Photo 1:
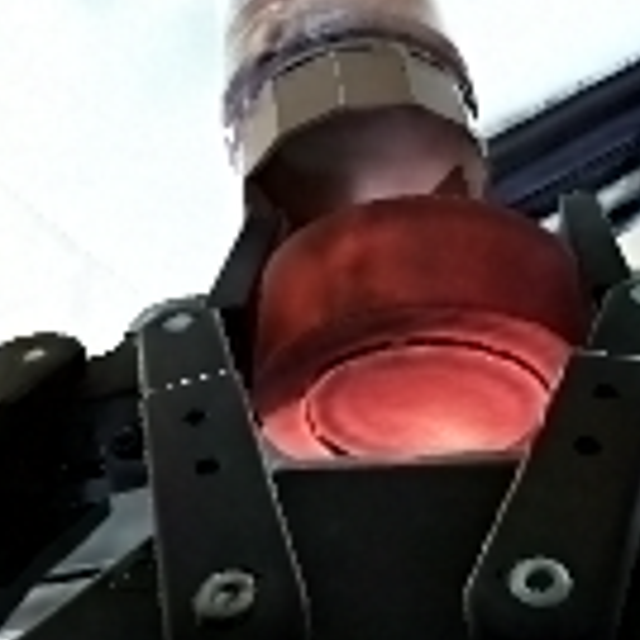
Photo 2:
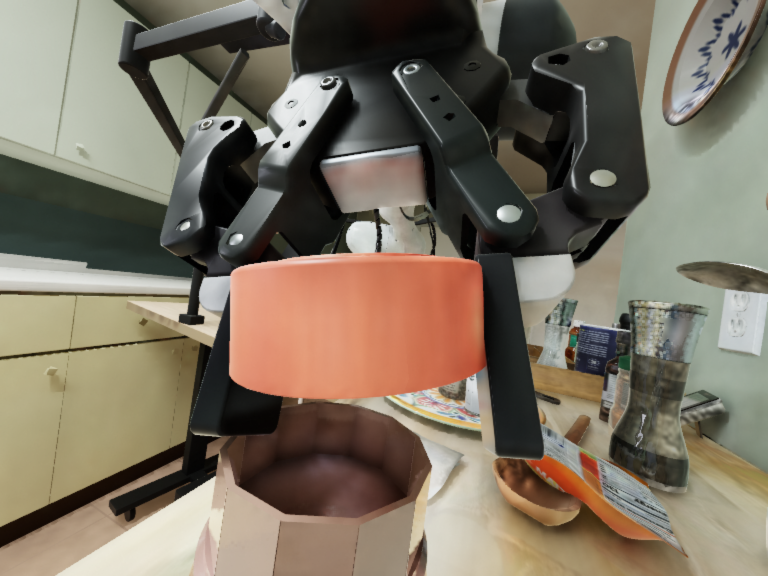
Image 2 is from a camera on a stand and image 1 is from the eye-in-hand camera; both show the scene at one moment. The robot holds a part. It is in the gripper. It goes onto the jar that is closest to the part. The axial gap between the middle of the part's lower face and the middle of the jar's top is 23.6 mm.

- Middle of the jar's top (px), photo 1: (368, 200)
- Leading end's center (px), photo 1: (421, 302)
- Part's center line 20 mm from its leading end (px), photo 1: (425, 410)
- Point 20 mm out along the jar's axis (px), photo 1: (385, 282)
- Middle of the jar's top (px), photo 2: (332, 442)
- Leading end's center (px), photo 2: (363, 353)
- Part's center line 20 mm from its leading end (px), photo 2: (360, 268)
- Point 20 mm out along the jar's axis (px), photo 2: (343, 362)
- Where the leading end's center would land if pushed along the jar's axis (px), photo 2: (349, 453)
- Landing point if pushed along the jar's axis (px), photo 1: (397, 204)

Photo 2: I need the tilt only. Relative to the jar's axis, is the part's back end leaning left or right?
Left

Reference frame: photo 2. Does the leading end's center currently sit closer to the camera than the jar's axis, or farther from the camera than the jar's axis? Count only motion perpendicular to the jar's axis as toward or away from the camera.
Closer

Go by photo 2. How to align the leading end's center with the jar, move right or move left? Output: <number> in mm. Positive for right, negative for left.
-4.5

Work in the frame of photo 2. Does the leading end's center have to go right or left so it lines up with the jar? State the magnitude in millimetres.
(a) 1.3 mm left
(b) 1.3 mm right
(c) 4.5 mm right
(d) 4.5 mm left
d
